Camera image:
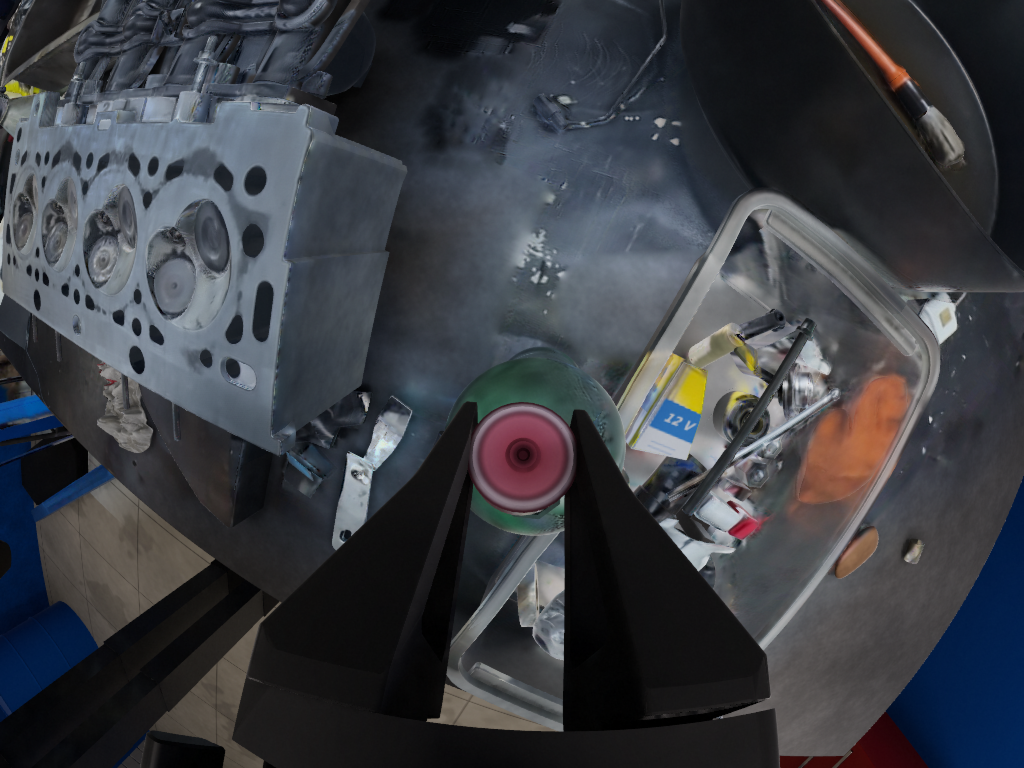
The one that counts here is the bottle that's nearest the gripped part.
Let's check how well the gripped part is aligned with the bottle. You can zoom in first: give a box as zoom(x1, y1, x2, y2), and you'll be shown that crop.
zoom(420, 360, 650, 590)
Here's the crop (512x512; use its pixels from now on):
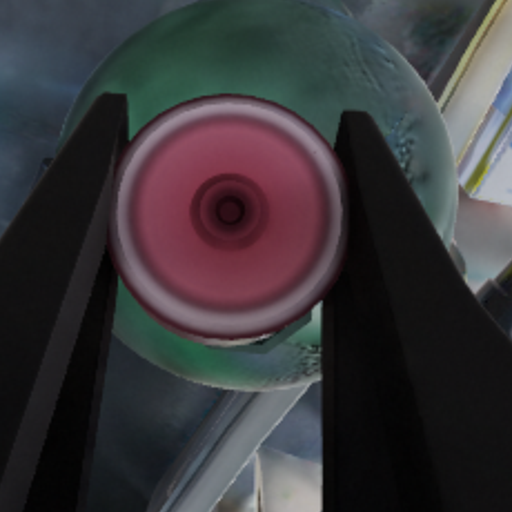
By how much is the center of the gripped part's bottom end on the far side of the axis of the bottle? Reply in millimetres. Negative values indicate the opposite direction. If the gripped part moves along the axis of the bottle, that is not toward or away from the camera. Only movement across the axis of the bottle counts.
-9.6
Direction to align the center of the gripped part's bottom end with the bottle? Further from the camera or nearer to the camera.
Further
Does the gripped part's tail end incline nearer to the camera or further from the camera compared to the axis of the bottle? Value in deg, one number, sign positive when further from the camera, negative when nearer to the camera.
-26
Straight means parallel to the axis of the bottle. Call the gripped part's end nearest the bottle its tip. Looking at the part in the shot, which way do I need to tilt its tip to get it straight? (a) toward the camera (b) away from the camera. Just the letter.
a
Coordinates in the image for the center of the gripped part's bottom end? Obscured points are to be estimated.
(224, 239)
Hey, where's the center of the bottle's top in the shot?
(243, 287)
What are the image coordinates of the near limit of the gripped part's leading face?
(239, 137)
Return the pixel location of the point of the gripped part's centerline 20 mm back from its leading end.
(229, 211)
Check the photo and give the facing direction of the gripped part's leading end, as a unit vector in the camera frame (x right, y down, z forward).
[-0.01, 0.32, 0.95]
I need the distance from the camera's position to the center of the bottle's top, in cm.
13.3 cm
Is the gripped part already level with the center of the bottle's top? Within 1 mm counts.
No
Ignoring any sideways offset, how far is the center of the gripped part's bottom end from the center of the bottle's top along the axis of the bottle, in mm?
10.8 mm
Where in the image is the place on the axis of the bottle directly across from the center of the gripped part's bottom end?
(239, 317)
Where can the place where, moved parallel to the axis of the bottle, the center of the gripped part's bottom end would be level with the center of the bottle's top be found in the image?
(229, 215)
